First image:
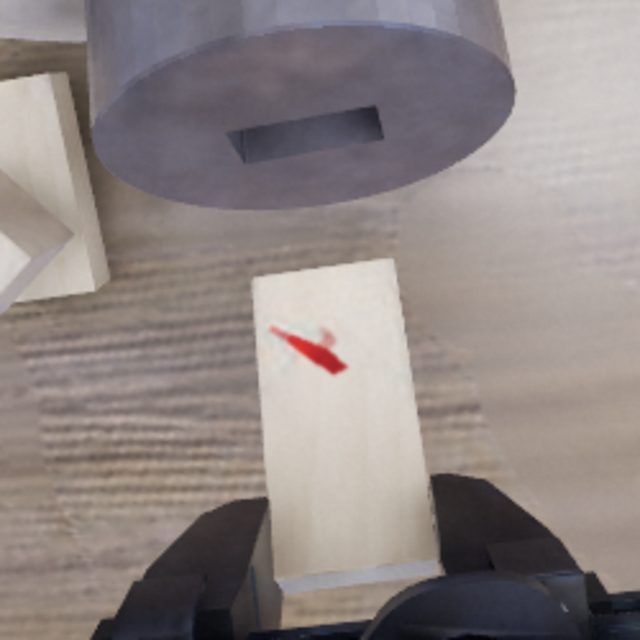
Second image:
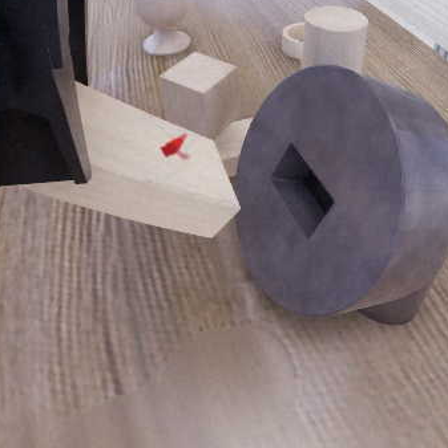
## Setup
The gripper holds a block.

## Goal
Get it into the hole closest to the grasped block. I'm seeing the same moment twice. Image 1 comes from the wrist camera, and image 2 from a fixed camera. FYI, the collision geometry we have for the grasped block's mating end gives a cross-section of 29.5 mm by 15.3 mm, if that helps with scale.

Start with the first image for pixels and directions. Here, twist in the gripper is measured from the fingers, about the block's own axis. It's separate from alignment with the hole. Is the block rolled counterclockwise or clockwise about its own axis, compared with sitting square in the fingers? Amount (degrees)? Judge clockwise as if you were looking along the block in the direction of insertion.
1° counterclockwise
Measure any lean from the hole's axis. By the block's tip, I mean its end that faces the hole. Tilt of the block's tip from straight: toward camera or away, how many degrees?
Away, 12°
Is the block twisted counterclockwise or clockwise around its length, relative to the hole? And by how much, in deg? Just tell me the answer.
5° clockwise
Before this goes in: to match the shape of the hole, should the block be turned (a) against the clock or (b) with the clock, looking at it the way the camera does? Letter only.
a
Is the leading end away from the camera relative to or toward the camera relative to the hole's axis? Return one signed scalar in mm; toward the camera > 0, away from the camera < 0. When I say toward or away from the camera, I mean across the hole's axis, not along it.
-3.2
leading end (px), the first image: (325, 282)
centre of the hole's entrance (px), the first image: (307, 136)
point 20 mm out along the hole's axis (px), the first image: (318, 222)
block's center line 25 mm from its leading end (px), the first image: (338, 393)
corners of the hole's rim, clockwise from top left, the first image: (224, 132), (376, 105), (384, 139), (244, 164)
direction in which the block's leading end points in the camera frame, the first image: [-0.11, -0.87, 0.49]
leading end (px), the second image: (213, 187)
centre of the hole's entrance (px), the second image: (299, 189)
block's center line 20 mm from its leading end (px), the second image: (159, 171)
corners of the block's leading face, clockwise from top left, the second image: (214, 139), (242, 209), (212, 239), (189, 169)
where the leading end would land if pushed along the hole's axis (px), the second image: (294, 194)
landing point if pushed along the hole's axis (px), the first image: (307, 142)
